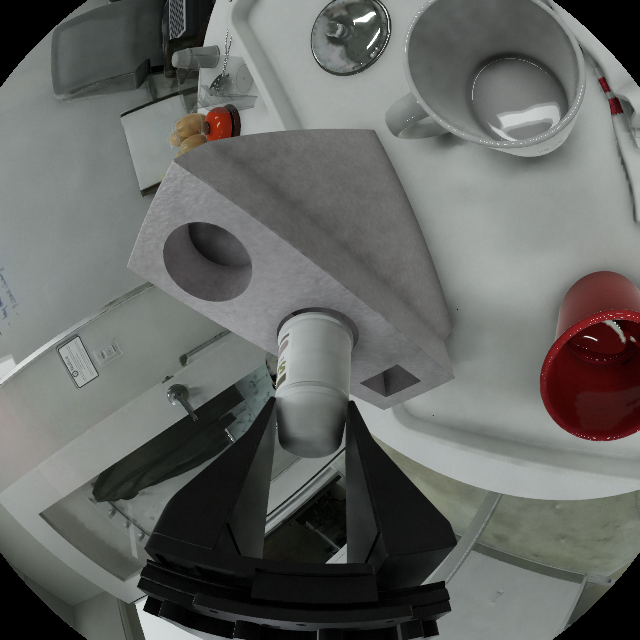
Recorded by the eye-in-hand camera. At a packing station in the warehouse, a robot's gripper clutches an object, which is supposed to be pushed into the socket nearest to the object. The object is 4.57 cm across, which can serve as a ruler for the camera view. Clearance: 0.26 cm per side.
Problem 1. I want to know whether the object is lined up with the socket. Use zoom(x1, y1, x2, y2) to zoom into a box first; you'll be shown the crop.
zoom(210, 290, 460, 540)
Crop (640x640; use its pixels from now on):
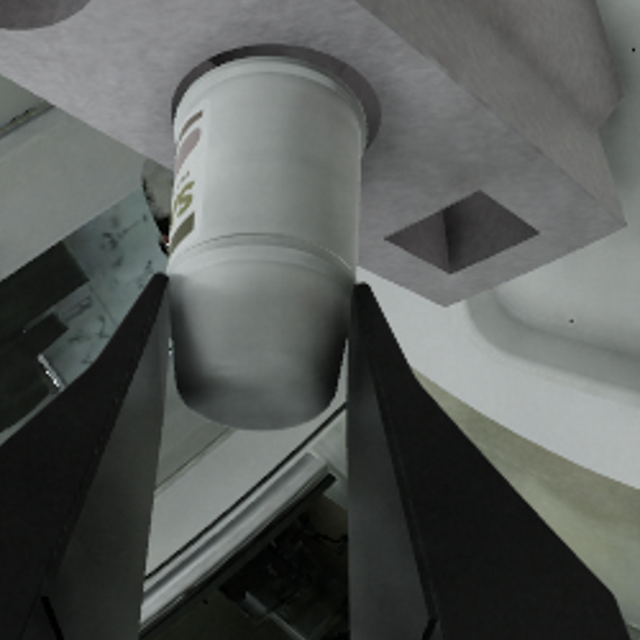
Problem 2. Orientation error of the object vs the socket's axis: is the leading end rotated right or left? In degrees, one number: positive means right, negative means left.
0
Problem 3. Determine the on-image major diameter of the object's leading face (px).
191 px
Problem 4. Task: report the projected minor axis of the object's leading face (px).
139 px
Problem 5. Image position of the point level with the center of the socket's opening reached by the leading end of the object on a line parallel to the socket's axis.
(271, 120)
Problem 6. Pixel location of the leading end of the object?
(270, 131)
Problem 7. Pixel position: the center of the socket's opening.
(275, 120)
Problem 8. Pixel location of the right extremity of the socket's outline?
(380, 125)
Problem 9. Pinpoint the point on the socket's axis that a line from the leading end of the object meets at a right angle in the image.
(275, 131)
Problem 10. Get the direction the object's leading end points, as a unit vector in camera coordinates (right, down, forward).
[0.02, -0.63, 0.78]
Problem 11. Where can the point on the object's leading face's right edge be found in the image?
(365, 135)
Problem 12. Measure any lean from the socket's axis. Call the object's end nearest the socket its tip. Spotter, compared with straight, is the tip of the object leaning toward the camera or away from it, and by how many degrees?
Away from the camera, 7°
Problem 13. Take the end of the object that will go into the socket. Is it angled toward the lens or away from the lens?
Away from the lens
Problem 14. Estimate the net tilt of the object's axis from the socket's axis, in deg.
7 degrees
